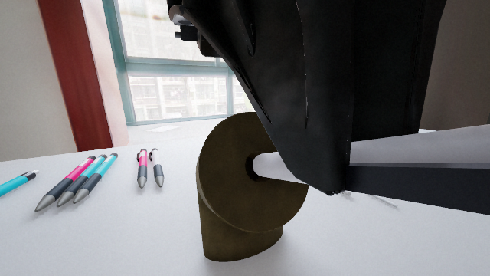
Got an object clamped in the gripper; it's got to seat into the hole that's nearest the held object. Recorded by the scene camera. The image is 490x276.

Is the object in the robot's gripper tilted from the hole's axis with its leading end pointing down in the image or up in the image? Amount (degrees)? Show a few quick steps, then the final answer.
Leading end at [262, 165]
50 mm back along its center line: [377, 167]
If it were straight, that would be at [370, 130]
The difference has a component of 37.8 px down in the image
At about 5.68 px/mm, that's 37.8 / 5.68 = 6.7 mm
Its rear end leans asin(6.7 / 50) = 8° that way, so its leading end points up in the image
Answer: 8° up
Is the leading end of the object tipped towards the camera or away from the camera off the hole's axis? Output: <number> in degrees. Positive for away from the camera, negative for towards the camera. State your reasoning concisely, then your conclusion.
If it were straight, the object would be seen about 25° from end-on
It's seen about 24° from end-on
Its rear end leans 25 - 24 = 1° towards the camera, so its leading end points away from the camera
Answer: +1
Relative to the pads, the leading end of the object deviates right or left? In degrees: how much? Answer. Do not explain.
0°
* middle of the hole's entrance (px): [260, 166]
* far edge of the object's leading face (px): [272, 162]
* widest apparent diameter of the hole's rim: 32 px
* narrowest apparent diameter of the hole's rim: 29 px
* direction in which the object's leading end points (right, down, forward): [-0.32, 0.14, 0.94]
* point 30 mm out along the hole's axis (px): [298, 154]
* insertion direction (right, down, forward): [-0.31, 0.27, 0.91]
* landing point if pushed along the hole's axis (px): [260, 165]
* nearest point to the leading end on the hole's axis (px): [262, 165]
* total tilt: 8°
